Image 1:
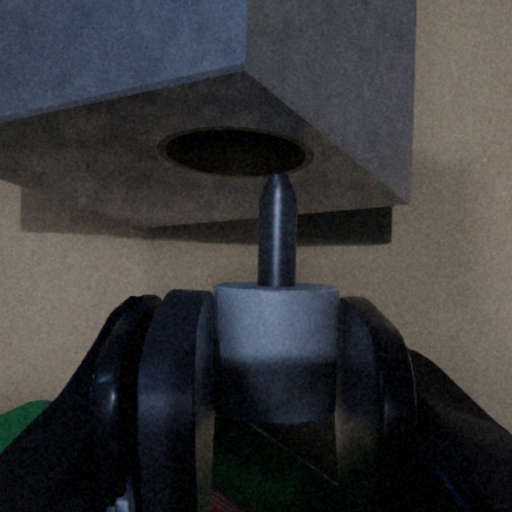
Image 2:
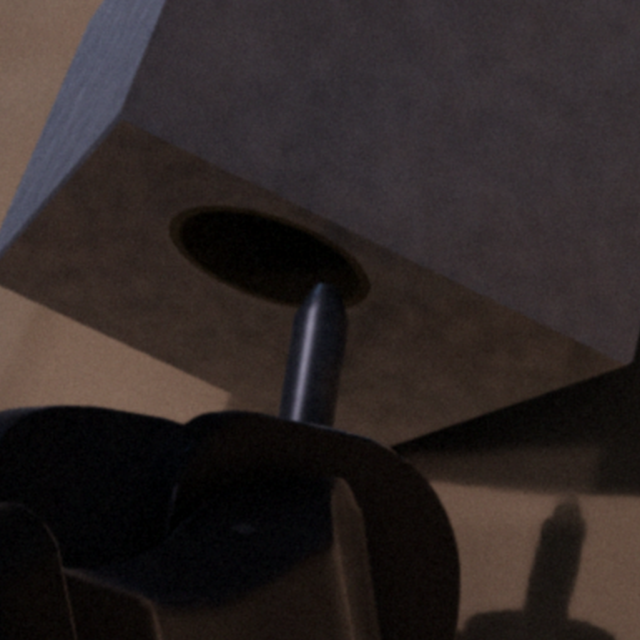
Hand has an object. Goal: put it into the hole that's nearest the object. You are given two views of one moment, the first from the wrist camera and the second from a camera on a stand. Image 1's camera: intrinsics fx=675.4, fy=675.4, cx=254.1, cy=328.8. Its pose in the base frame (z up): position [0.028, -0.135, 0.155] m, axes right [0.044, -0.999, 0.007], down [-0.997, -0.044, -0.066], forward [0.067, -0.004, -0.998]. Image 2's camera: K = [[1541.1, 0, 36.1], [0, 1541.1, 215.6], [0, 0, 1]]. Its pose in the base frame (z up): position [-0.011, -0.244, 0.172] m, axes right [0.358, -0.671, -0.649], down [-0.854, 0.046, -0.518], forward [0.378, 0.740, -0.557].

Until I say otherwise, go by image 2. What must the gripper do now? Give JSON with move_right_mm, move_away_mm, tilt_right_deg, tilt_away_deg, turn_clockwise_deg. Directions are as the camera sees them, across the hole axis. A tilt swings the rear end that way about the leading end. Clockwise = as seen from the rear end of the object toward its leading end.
{"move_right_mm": -7.1, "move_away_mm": 2.1, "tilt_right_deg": -9, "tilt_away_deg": -8, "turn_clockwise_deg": 0}
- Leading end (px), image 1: (278, 173)
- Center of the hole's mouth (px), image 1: (235, 155)
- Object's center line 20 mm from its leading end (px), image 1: (276, 301)
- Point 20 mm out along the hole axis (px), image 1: (229, 287)
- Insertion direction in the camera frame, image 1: [0.04, -1.00, 0.07]
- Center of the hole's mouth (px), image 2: (267, 260)
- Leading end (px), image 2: (327, 285)
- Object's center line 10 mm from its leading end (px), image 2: (313, 372)
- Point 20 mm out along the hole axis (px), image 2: (212, 419)
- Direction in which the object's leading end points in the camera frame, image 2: [0.20, -0.94, 0.28]
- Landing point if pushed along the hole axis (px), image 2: (331, 273)
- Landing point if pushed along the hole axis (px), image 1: (279, 163)
